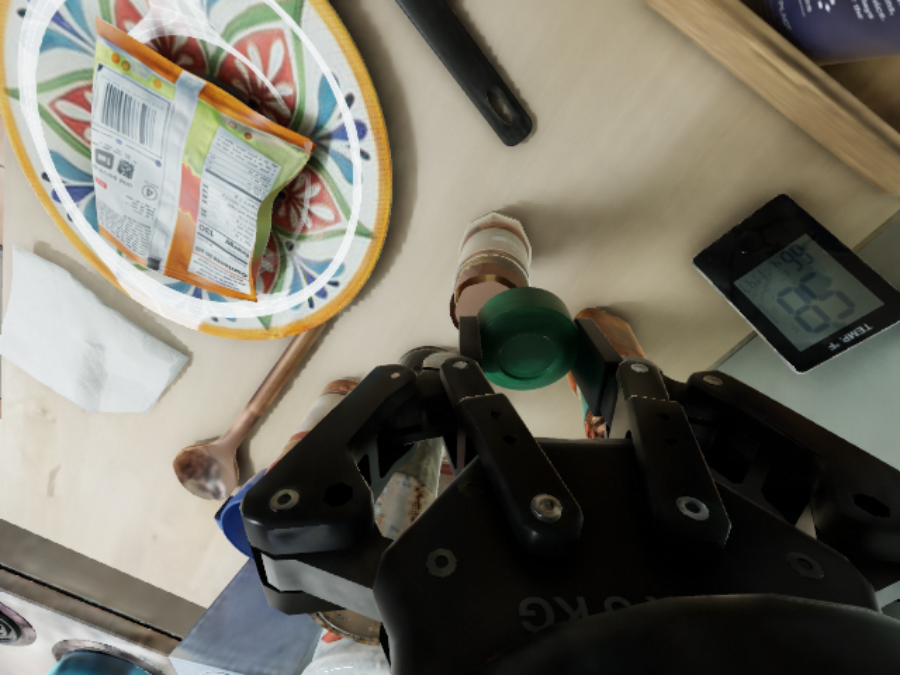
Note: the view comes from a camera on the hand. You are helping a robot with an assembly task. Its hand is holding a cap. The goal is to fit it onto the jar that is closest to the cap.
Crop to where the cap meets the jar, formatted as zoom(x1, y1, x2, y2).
zoom(440, 180, 670, 410)
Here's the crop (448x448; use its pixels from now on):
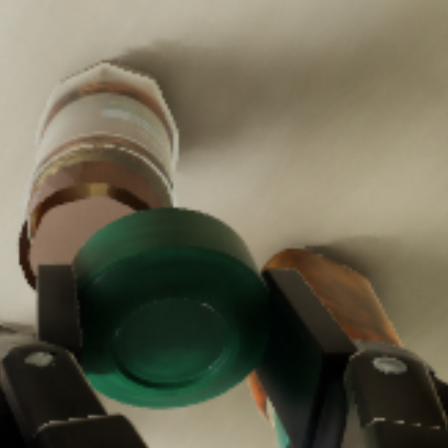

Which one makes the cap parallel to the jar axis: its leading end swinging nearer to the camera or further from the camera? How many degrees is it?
8° further

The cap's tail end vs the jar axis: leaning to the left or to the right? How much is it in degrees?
6° right

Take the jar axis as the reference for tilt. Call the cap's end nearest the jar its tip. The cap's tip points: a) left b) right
a

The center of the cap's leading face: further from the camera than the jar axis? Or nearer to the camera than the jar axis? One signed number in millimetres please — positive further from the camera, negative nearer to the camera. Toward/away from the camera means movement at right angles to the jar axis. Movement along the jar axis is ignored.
-0.9

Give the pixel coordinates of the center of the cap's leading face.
(159, 288)

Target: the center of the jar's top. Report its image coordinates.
(91, 254)

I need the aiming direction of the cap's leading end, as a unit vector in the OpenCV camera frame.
[0.02, -0.60, 0.80]

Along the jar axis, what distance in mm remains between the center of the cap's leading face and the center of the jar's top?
17.9 mm

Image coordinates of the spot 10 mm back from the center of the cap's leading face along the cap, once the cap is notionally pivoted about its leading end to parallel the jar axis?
(160, 311)

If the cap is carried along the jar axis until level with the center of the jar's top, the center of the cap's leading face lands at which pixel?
(157, 253)
